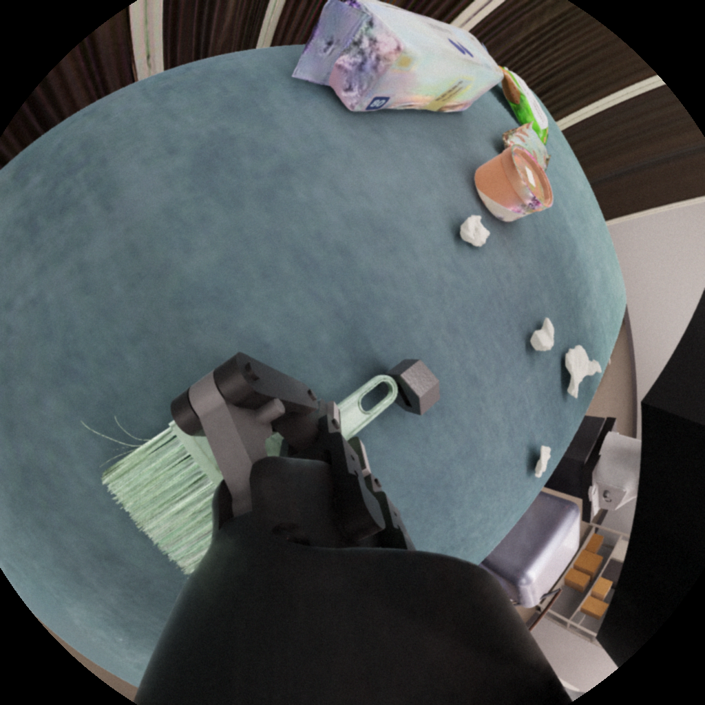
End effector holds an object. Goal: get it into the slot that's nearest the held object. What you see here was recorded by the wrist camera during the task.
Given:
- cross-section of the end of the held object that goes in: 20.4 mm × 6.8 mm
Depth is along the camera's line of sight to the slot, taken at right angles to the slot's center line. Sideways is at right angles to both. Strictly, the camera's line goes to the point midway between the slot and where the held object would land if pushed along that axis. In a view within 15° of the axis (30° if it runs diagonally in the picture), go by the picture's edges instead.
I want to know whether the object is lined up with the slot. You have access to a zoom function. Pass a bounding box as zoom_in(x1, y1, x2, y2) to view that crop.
zoom_in(330, 340, 430, 440)
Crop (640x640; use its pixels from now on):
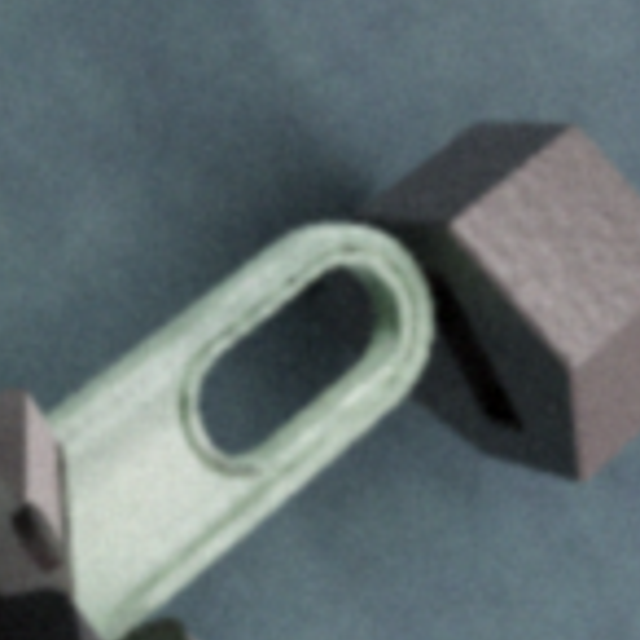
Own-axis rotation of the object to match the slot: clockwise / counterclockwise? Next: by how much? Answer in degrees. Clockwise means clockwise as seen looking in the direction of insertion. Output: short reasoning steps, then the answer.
Across its leading end, its midline runs from (381, 224) to (429, 306)
Matched to the slot, that would run from (382, 224) to (428, 306)
So it's rolled about 2° counterclockwise
=> 2° clockwise
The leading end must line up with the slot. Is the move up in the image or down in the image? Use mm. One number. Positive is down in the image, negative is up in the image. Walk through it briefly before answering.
Leading end at (405, 265), slot at (466, 349)
Gap along the axis ≈ 1.6 mm
Pushed straight in, it lands at (416, 257)
Its miss has a component of 103.3 px up in the image
Scale that way ≈ 9.38 px/mm
Offset = 103.3 / 9.38 = 11.0 mm
=> +11.0
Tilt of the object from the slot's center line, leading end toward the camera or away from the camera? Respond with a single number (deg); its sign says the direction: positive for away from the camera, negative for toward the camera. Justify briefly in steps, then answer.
If it were straight, the object would be seen about 67° from end-on
It's seen about 66° from end-on
Its rear end leans 67 - 66 = 1° toward the camera, so its leading end points away from the camera
=> +1
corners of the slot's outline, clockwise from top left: (404, 266), (441, 271), (527, 432), (488, 422)
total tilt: 2°
